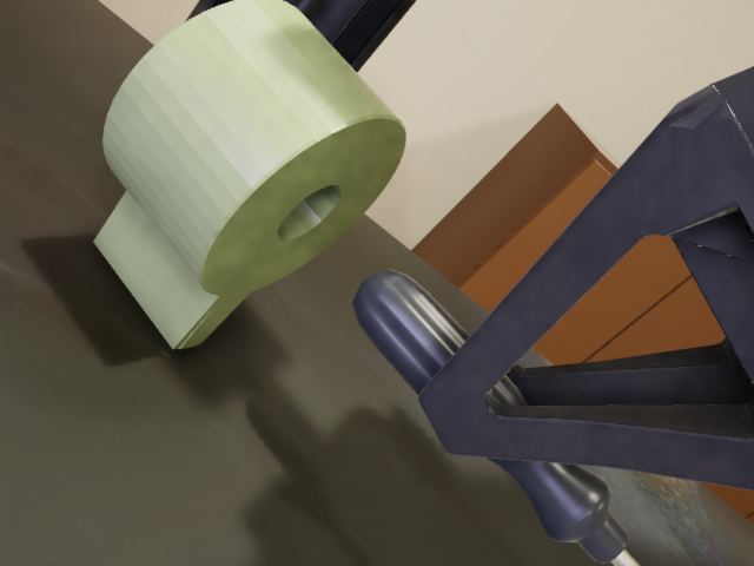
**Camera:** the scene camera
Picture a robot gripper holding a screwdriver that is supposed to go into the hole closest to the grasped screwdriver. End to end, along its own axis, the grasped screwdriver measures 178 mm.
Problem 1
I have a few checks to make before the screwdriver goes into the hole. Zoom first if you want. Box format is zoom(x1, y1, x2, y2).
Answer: zoom(190, 110, 470, 390)
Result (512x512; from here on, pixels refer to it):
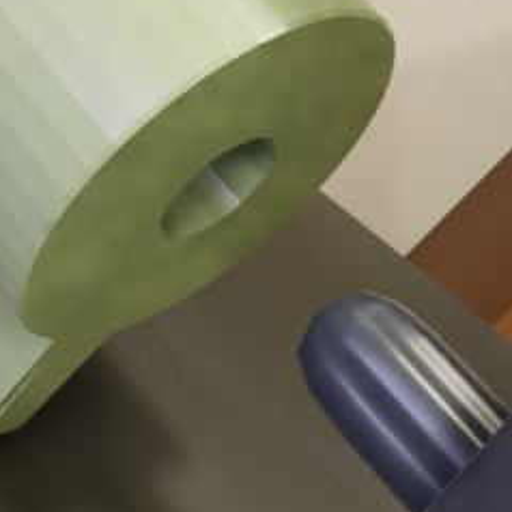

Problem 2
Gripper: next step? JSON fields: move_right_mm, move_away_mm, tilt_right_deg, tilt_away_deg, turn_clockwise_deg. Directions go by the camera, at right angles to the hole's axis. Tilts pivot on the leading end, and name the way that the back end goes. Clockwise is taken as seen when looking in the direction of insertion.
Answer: {"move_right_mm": 0.1, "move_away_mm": -5.3, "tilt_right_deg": -2, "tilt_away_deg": -4, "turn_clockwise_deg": 0}

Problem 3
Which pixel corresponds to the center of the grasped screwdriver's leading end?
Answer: [321, 312]

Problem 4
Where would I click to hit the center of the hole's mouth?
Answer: [219, 189]

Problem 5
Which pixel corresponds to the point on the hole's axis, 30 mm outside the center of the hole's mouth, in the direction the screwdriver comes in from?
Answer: [370, 368]

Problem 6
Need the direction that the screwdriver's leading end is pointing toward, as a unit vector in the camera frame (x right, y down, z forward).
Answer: [-0.67, -0.73, 0.13]

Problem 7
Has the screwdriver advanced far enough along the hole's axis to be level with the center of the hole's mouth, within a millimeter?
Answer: no

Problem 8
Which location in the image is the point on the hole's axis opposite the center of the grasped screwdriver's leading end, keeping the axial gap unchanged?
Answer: [316, 304]

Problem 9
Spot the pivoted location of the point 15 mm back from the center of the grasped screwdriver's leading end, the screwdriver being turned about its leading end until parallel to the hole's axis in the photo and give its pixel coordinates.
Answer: [396, 401]

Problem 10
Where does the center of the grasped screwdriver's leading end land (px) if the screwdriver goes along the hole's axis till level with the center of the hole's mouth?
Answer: [227, 201]

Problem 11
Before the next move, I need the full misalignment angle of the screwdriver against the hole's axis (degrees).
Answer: 5
